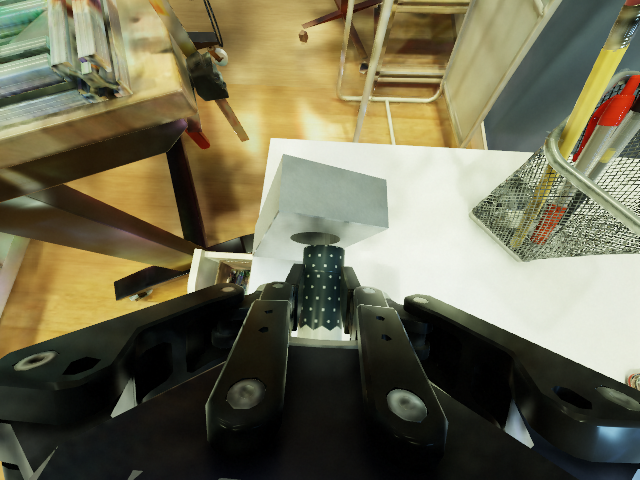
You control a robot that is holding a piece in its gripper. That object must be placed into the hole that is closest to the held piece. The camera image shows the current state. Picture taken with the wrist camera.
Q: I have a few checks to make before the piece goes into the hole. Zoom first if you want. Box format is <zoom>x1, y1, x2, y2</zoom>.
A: <zoom>230, 200, 420, 390</zoom>
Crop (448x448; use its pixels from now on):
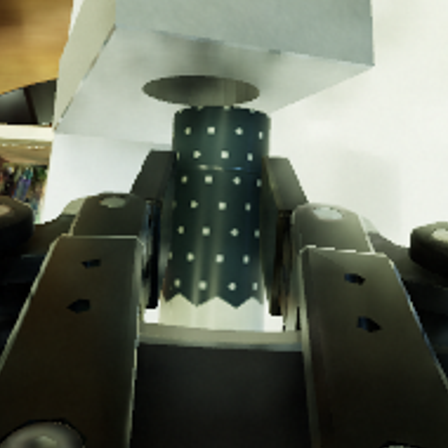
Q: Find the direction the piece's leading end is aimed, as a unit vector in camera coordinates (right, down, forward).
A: [0.04, -0.97, 0.24]
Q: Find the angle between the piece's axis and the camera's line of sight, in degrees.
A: 78°
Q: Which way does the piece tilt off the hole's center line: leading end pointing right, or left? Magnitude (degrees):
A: right, 1°
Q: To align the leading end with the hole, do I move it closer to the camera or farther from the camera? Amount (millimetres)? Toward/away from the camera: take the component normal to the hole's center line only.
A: Unclear from this view: somewhere between 4 mm closer and 7 mm farther. I'd look again from closer, or from another side.
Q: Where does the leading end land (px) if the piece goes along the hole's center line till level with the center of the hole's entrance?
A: [222, 93]
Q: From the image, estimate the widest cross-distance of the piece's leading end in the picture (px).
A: 97 px
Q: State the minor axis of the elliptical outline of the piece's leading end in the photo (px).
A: 20 px
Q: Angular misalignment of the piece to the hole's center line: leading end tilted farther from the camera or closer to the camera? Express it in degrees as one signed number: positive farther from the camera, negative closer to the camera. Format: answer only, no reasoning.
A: -1
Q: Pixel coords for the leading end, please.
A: [222, 115]
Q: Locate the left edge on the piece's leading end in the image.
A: [173, 113]
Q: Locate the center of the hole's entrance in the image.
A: [201, 92]
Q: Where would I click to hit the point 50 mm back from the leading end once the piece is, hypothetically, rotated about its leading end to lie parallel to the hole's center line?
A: [217, 316]
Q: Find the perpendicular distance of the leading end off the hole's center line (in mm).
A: 6 mm
